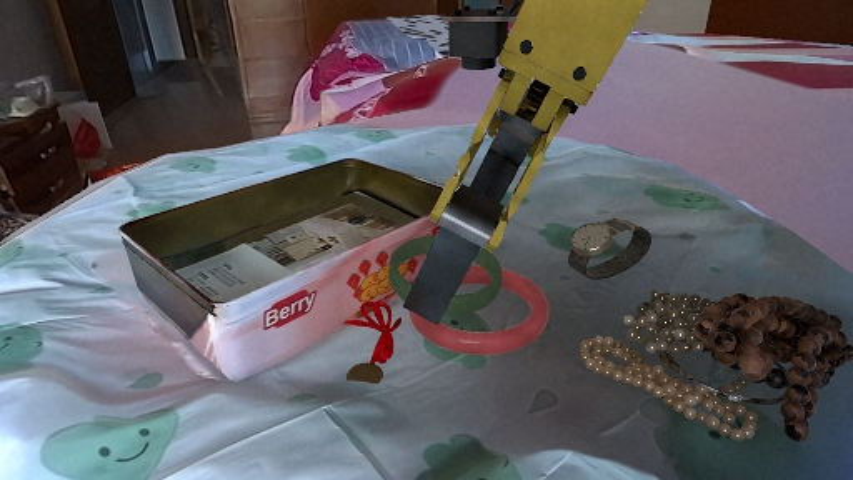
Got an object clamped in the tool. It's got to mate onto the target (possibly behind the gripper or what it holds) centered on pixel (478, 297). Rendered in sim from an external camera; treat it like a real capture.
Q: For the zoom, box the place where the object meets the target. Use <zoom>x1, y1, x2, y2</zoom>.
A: <zoom>310, 120, 620, 430</zoom>
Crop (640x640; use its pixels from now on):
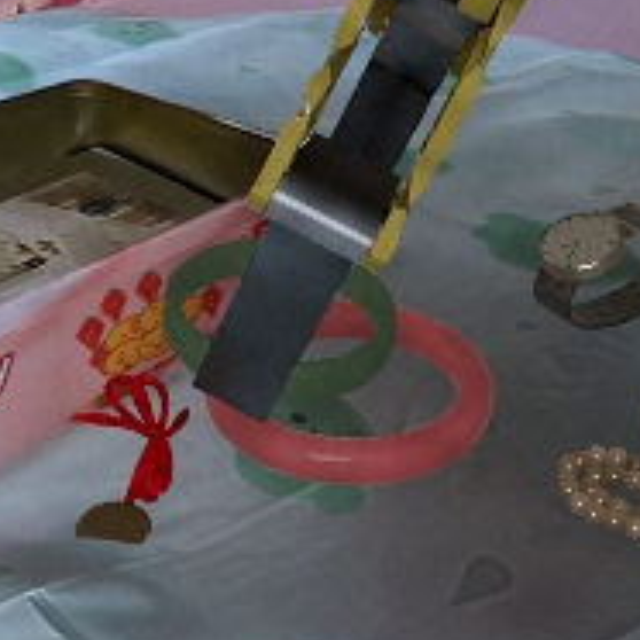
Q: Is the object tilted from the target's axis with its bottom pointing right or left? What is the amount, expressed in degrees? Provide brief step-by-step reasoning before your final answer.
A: Bottom at (277, 331)
10 mm back along its center line: (280, 304)
If it were straight, that would be at (277, 302)
The difference has a component of 3.7 px right
At about 3.39 px/mm, that's 3.7 / 3.39 = 1.1 mm
Its rear end leans asin(1.1 / 10) = 6° that way, so its bottom points left
=> left, 6 degrees
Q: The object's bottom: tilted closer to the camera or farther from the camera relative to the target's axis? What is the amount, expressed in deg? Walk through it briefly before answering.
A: Bottom at (277, 331)
10 mm back along its center line: (280, 304)
If it were straight, that would be at (277, 302)
The difference has a component of 1.1 px closer to the camera
At about 1.69 px/mm, that's 1.1 / 1.69 = 0.7 mm
Its rear end leans asin(0.7 / 10) = 4° that way, so its bottom points farther from the camera
=> farther, 4 degrees
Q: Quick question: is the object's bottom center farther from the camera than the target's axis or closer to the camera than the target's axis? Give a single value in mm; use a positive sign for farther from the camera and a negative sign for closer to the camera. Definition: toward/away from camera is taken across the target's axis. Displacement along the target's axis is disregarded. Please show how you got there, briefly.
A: Bottom at (277, 331), target at (347, 365)
Gap along the axis ≈ 7.4 mm
Pushed straight on, it lands at (277, 352)
Its miss has a component of 11.8 px farther from the camera
Scale that way ≈ 1.81 px/mm
Offset = 11.8 / 1.81 = 6.5 mm
=> 6.5
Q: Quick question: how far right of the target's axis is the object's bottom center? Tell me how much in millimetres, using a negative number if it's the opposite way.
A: -21.1
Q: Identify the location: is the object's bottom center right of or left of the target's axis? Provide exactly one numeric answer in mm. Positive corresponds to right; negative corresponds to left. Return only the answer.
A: -21.1
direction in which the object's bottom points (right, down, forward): [-0.09, 0.85, 0.52]
